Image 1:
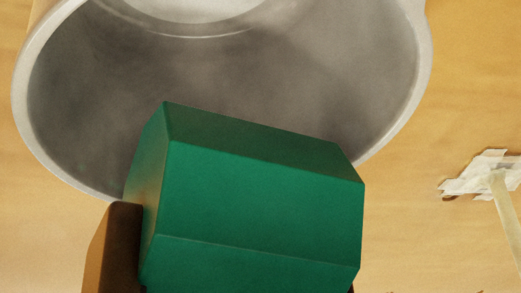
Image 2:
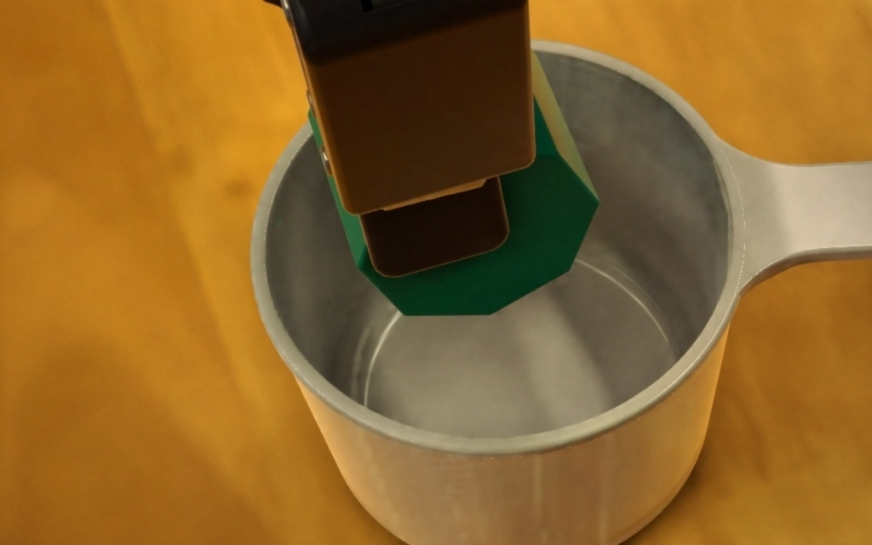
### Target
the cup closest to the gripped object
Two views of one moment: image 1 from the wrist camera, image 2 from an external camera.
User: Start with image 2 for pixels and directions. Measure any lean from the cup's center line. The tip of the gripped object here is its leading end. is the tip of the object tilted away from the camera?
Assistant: no
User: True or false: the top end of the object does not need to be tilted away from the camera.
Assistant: True
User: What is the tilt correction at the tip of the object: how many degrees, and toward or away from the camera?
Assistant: 3° away from the camera
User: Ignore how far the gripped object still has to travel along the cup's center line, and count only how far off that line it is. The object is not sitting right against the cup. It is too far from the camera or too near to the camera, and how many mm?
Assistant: Too near to the camera, by 0.9 mm.
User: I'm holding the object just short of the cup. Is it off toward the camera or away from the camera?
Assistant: It's off toward the camera.
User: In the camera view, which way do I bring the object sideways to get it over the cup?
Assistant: To the left
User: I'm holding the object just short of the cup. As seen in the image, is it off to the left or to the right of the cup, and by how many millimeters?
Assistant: To the right, 0.7 mm
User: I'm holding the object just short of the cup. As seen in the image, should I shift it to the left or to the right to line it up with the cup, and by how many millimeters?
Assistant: To the left, 0.7 mm
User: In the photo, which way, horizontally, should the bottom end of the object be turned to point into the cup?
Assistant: Left
